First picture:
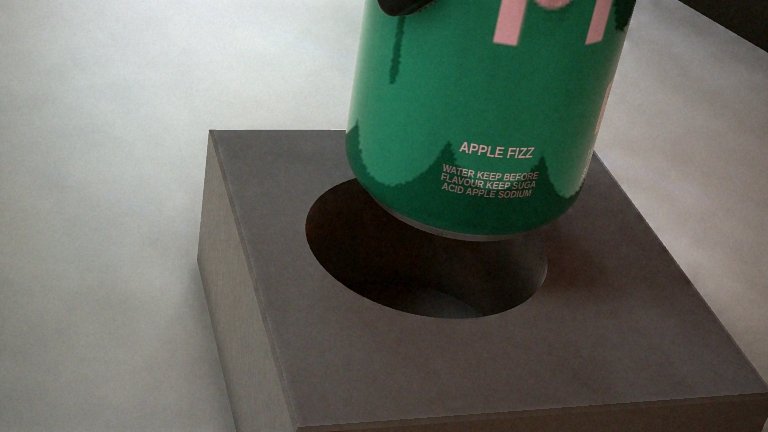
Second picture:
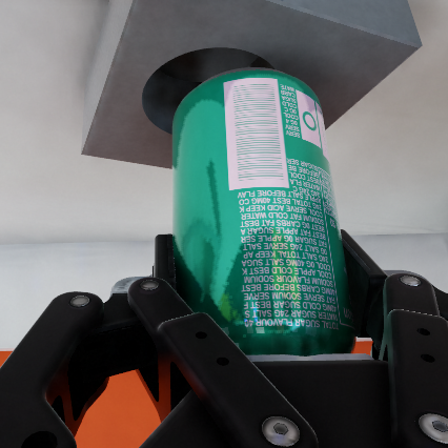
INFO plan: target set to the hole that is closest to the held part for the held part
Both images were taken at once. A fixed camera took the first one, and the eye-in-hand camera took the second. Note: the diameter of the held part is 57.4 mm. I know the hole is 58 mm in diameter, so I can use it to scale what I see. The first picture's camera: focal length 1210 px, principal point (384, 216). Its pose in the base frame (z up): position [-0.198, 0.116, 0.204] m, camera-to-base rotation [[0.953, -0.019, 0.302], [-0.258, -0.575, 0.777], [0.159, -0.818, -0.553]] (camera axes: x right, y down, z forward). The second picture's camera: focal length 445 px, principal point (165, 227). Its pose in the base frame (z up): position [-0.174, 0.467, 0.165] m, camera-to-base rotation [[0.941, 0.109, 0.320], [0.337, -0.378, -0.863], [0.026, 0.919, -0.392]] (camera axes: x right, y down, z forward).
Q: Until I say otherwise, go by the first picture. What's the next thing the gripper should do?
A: Shift the held part 4.3 mm to the left and 12.9 mm nearer to the camera. Then push it straight in.
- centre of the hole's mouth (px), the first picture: (427, 240)
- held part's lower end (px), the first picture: (458, 183)
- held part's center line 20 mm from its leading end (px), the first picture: (473, 112)
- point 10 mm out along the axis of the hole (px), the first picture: (434, 205)
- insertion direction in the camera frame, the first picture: [-0.16, 0.82, 0.55]
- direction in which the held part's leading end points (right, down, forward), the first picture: [-0.14, 0.80, 0.58]
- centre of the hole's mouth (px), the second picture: (210, 100)
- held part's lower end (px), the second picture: (243, 108)
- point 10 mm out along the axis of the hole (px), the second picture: (212, 119)
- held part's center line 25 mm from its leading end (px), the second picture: (247, 162)
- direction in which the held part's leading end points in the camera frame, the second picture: [0.01, -0.92, 0.38]
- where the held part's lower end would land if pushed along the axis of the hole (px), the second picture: (241, 89)
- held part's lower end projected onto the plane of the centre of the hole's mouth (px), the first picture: (451, 215)
